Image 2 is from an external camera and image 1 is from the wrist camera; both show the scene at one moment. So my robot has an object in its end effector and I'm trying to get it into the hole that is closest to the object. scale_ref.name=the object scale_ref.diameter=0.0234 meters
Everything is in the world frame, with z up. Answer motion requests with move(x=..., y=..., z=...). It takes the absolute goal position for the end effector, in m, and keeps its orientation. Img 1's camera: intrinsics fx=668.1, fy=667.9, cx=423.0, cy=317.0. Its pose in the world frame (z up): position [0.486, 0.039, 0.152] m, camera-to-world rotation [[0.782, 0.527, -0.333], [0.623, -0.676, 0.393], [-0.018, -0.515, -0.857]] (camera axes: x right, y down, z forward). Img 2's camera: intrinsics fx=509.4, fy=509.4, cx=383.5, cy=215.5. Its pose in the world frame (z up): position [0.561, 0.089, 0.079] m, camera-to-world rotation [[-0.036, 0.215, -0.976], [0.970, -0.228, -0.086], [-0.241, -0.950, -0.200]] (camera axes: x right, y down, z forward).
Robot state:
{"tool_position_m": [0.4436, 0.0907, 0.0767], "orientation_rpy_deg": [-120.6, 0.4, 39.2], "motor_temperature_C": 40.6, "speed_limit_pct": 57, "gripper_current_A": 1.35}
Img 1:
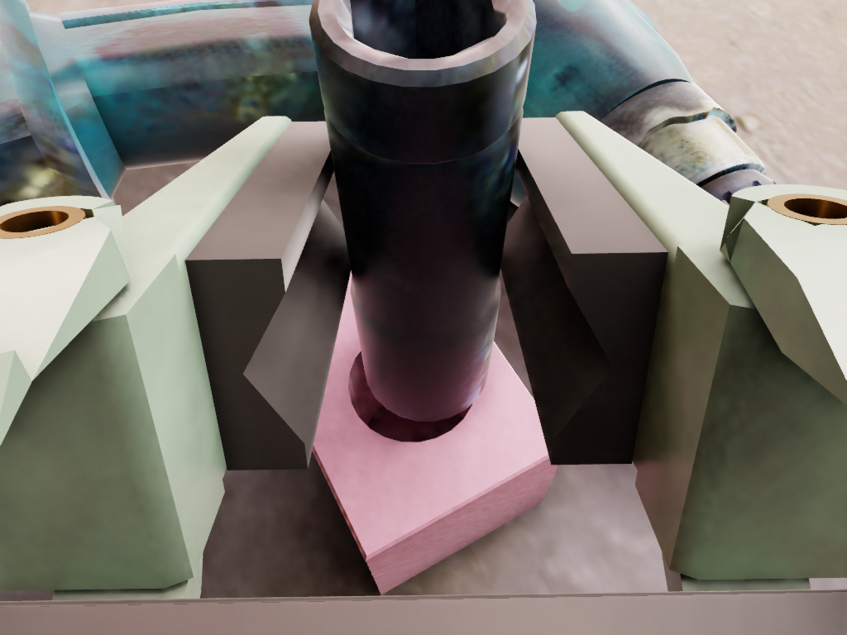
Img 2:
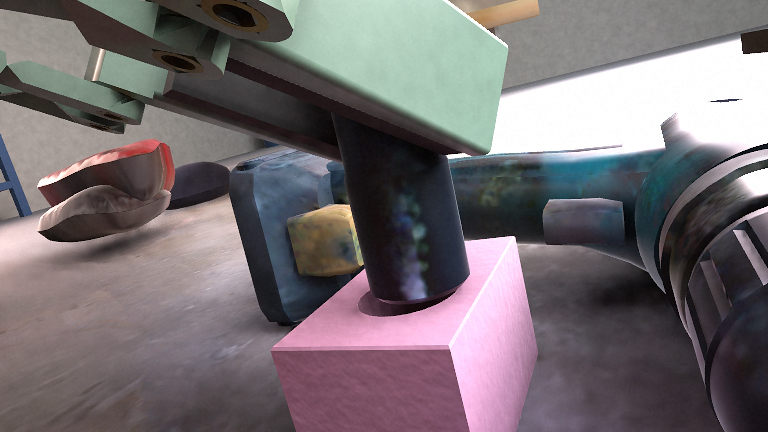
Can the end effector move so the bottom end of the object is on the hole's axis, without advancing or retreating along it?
move(x=0.4428, y=0.0873, z=0.0767)

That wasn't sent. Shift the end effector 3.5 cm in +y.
move(x=0.4436, y=0.1257, z=0.0767)

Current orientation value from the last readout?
[-120.6, 0.4, 39.2]
